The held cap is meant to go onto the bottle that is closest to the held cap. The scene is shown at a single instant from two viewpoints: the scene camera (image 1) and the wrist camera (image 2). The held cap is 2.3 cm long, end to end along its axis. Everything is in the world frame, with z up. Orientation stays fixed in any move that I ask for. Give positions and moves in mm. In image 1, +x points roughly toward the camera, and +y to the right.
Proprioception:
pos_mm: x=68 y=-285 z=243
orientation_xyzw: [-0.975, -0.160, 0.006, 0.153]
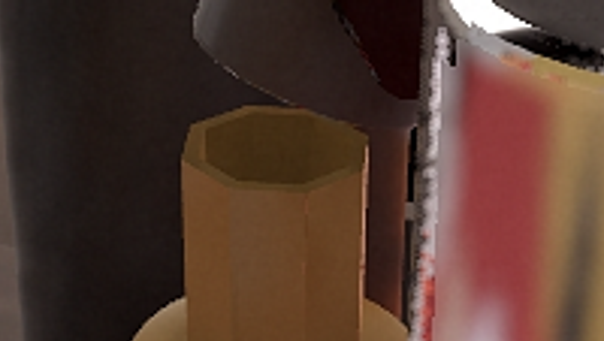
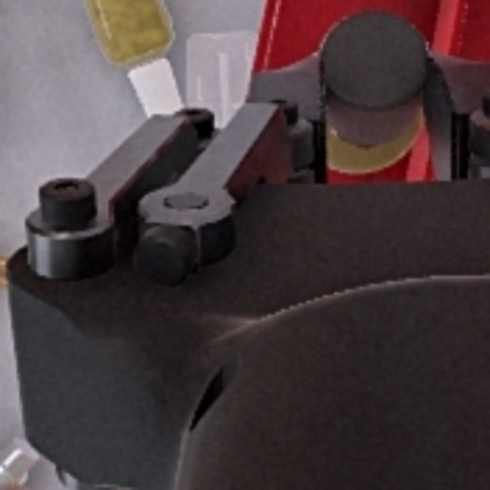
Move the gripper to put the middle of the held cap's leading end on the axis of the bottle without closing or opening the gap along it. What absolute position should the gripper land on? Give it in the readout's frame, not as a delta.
x=68 y=-288 z=243
